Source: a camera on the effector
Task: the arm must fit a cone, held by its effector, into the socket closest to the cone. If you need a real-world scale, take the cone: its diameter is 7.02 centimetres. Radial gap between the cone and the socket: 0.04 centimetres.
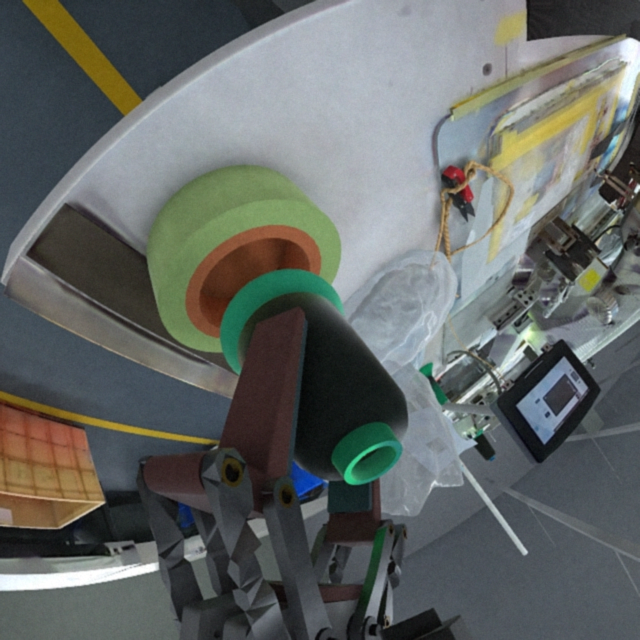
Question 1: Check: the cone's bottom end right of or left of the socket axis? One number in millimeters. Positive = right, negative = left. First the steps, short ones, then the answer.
Leading end at (283, 330), socket at (256, 288)
Gap along the axis ≈ 31.7 mm
Pushed straight in, it lands at (260, 291)
Its miss has a component of 2.0 px right
Scale that way ≈ 1.7 px/mm
Offset = 2.0 / 1.7 = 1.2 mm
Answer: +1.2

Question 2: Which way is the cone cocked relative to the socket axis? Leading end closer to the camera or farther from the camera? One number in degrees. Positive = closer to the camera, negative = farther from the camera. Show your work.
If it were straight, the cone would be seen about 58° from end-on
It's seen about 34° from end-on
Its back end leans 58 - 34 = 24° closer to the camera, so its leading end points farther from the camera
Answer: -24

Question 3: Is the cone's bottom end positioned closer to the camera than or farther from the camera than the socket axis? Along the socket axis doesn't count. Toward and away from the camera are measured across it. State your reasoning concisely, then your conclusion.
Leading end at (283, 330), socket at (256, 288)
Gap along the axis ≈ 31.7 mm
Pushed straight in, it lands at (260, 291)
Its miss has a component of 4.5 px farther from the camera
Scale that way ≈ 1.09 px/mm
Offset = 4.5 / 1.09 = 4.1 mm
Answer: Farther
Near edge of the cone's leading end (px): (253, 278)
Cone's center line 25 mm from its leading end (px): (299, 356)
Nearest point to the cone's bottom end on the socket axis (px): (279, 328)
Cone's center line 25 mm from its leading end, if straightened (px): (305, 367)
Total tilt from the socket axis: 24°
